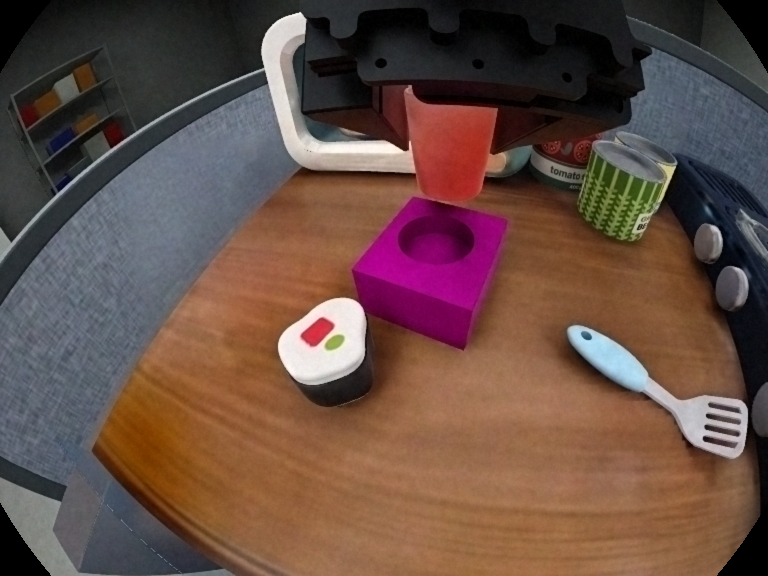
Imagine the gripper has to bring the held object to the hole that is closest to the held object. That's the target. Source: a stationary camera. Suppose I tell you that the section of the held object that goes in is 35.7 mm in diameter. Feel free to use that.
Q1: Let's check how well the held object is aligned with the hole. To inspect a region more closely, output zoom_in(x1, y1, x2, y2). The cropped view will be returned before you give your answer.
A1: zoom_in(320, 50, 550, 280)
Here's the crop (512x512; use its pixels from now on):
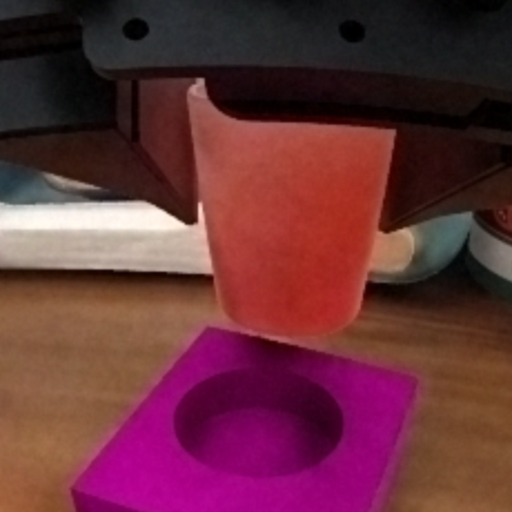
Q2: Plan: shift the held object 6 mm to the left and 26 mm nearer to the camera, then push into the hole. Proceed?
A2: Not yet. Tilt the held object's back end 2 degrees nearer to the camera, pivoting on its lower end. Then make that move, and push it straight in.
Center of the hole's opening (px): (258, 417)
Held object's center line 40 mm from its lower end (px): (291, 143)
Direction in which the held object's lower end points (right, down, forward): [0.09, 0.69, 0.72]
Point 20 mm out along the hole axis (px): (259, 339)
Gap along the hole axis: 12 mm
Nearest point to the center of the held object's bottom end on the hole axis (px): (259, 371)
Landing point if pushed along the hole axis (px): (287, 350)
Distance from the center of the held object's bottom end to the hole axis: 27 mm
